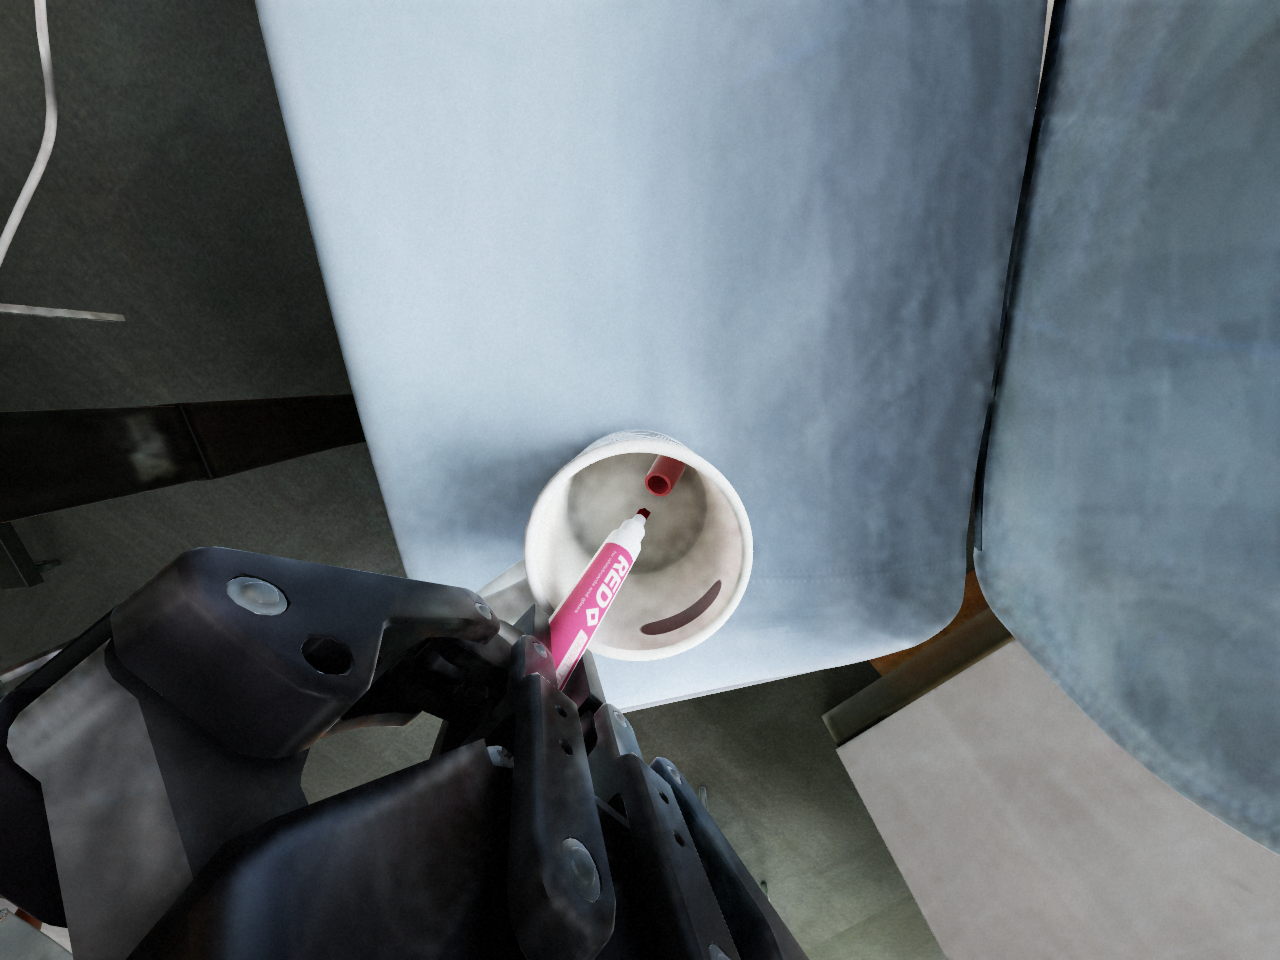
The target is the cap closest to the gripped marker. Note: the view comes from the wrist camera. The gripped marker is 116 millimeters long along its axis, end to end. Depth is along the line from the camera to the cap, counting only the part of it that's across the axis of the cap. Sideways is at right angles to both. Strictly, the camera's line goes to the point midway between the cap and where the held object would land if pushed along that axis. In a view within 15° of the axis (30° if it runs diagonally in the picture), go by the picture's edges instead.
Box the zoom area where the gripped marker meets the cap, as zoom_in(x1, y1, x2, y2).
zoom_in(600, 430, 710, 540)
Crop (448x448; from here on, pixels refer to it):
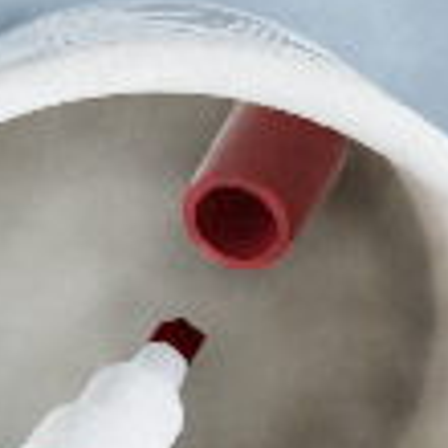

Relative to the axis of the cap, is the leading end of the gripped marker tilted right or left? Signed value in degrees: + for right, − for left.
1

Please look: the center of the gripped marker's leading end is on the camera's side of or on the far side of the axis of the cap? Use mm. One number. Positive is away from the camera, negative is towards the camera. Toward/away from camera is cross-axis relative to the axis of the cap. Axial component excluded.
-2.2

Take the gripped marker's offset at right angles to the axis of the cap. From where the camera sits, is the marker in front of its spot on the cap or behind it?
in front
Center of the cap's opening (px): (235, 223)
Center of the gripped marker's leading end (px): (188, 328)
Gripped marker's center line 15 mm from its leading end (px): (140, 405)
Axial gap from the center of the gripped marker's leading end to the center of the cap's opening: 25.5 mm
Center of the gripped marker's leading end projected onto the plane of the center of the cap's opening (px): (253, 220)
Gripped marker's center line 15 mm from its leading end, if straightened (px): (143, 403)
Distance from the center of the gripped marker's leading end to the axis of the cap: 2.9 mm
